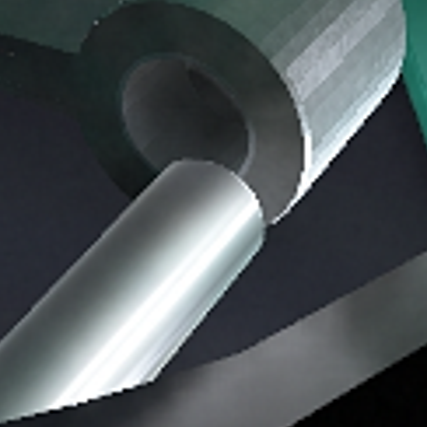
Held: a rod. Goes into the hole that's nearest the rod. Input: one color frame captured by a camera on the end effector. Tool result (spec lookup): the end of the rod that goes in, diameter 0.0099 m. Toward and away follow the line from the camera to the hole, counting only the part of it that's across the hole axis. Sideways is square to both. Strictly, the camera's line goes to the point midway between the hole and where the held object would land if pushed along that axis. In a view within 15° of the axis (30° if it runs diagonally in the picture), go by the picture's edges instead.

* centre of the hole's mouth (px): [184, 124]
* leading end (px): [216, 203]
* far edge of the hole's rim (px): [149, 162]
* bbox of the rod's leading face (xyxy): [164, 152, 269, 253]
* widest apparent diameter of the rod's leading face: 121 px
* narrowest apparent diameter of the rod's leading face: 80 px
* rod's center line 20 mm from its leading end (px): [78, 360]
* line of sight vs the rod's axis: 49°
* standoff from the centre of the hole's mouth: 1.3 mm
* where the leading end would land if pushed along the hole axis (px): [223, 196]

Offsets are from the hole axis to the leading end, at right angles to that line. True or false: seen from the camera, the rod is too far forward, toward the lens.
False

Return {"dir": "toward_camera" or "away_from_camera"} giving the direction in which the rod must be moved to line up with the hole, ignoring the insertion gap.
{"dir": "toward_camera"}

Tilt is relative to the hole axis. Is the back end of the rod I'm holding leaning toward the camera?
No.

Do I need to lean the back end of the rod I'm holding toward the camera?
Yes.
